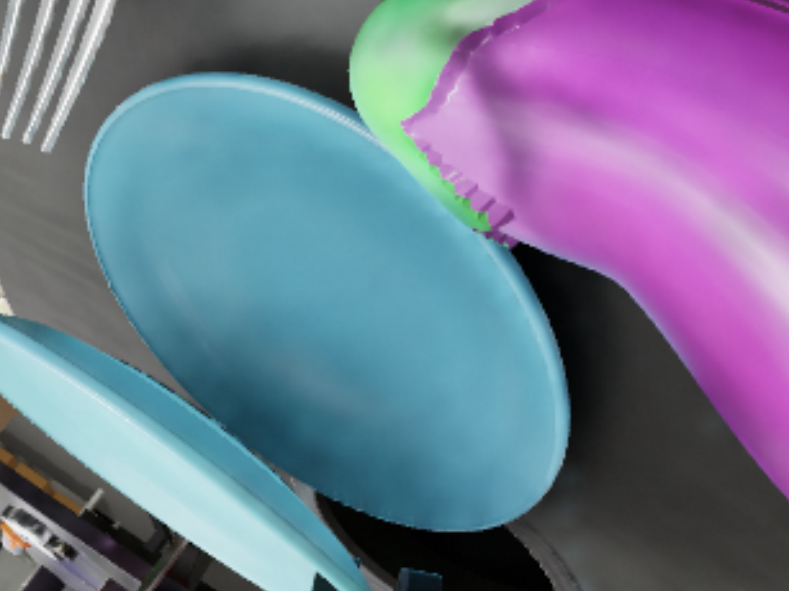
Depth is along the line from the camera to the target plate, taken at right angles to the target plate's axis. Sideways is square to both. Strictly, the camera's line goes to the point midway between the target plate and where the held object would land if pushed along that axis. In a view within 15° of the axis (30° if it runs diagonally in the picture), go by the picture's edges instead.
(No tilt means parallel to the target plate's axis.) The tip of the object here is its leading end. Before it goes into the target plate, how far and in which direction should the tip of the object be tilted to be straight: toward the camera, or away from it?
9° away from the camera

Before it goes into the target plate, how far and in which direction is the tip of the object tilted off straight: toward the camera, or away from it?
9° toward the camera

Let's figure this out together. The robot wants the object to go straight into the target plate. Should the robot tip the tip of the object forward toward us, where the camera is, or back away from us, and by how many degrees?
Back away from us, 9 degrees.

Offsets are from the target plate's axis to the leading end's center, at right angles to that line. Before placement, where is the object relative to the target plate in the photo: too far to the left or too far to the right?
It's too far to the left.

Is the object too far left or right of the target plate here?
left

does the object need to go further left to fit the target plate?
no

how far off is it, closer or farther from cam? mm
farther, 16 mm

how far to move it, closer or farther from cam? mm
closer, 16 mm
